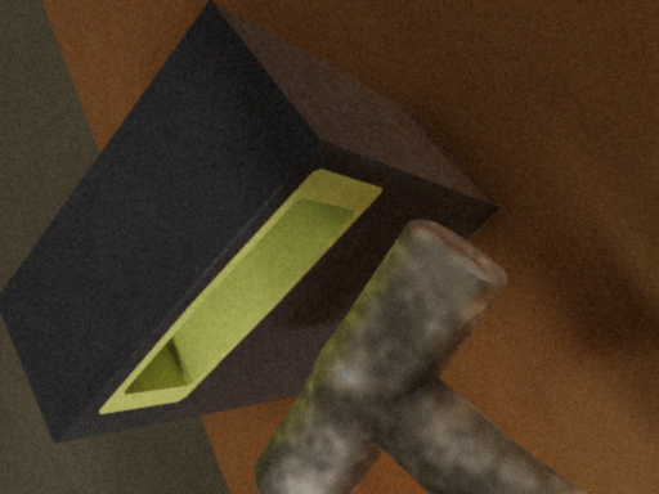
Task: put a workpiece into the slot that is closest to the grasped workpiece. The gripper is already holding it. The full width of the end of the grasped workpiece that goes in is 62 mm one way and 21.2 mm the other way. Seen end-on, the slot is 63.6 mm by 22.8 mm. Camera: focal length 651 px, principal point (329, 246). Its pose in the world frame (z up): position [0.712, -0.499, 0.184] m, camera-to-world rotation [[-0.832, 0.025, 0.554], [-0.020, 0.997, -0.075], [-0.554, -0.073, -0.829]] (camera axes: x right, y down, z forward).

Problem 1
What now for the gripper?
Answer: Swing the workpiece's rear end 14° left, pivoting on its leading end. Move the workpiece 12.5 mm left and 6.2 mm farther from the camera. Then guide it straight in.
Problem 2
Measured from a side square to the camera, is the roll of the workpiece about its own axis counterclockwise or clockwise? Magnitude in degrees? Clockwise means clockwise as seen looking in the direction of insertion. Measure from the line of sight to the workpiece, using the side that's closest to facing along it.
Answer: counterclockwise, 24°
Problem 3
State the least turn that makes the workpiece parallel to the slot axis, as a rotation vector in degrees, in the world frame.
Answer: [5, 4, -13]
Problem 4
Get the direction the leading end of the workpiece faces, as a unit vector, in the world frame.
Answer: [0.80, -0.59, 0.10]
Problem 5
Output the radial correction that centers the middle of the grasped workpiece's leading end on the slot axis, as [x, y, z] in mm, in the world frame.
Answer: [10.5, 9.1, 1.3]
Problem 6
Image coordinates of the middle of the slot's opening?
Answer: (237, 304)
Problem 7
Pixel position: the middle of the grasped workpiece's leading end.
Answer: (332, 343)
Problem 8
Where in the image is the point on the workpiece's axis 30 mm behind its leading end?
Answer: (450, 448)
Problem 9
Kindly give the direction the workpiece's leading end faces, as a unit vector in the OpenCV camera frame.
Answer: [-0.71, -0.58, 0.40]
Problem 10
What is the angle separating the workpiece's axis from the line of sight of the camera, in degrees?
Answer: 72°
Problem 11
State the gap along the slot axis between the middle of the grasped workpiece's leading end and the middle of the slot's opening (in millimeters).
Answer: 21.4 mm
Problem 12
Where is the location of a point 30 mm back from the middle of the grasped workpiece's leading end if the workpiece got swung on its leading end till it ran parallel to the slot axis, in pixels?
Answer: (420, 475)
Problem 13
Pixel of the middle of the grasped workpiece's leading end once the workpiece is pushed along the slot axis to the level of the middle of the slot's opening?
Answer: (279, 263)
